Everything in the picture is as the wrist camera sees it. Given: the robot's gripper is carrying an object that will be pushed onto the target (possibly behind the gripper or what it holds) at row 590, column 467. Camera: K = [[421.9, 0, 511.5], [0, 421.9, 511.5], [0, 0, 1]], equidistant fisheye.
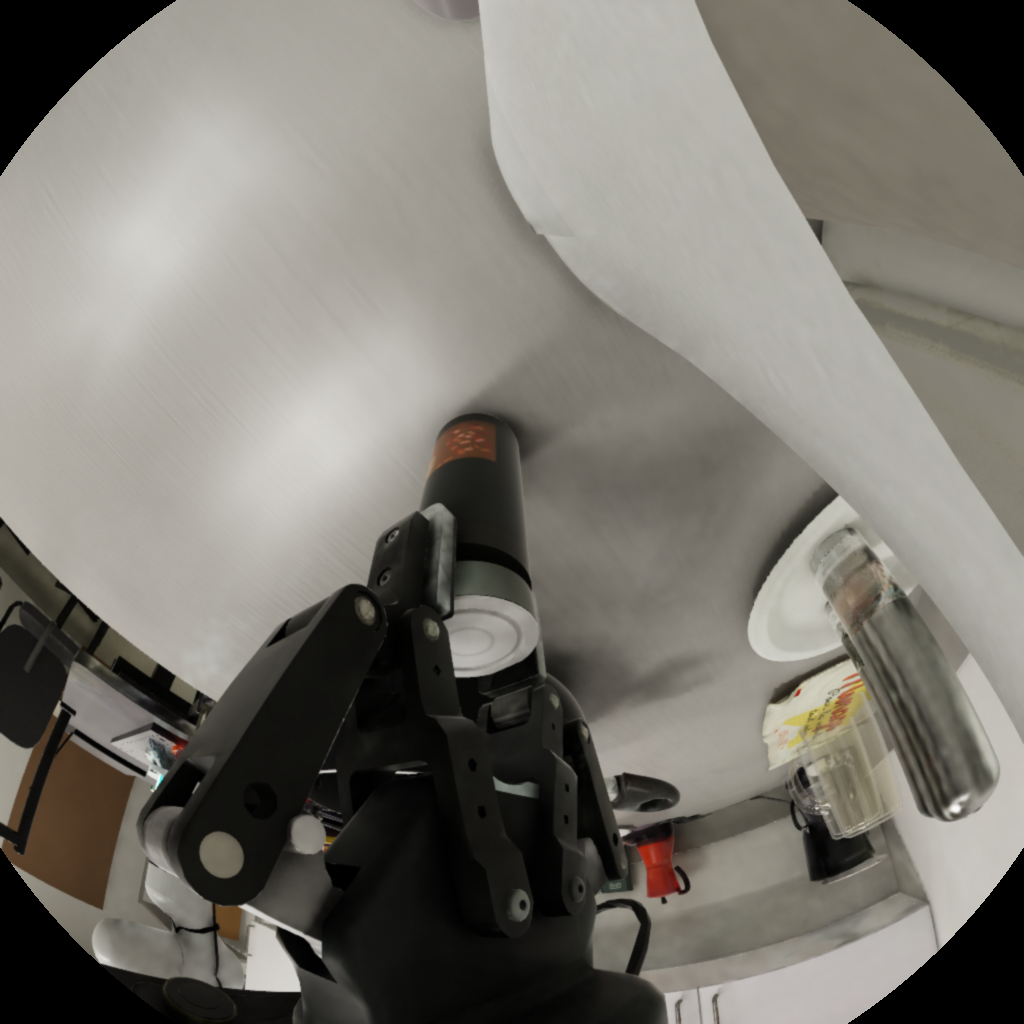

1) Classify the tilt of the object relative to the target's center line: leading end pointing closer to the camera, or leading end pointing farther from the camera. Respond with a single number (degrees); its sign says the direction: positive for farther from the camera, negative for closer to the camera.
-1
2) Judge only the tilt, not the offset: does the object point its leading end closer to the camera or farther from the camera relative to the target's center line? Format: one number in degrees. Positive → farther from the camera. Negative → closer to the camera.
-1
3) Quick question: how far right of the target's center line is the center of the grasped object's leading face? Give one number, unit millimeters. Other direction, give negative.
0
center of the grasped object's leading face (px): [466, 607]
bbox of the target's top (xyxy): [404, 542, 531, 628]
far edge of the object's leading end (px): [464, 644]
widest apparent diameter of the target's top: 127 px
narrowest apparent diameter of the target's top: 85 px
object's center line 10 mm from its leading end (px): [467, 634]
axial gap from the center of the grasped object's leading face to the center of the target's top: 7 mm
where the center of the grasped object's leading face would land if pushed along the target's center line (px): [466, 590]
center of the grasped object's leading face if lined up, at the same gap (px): [466, 607]
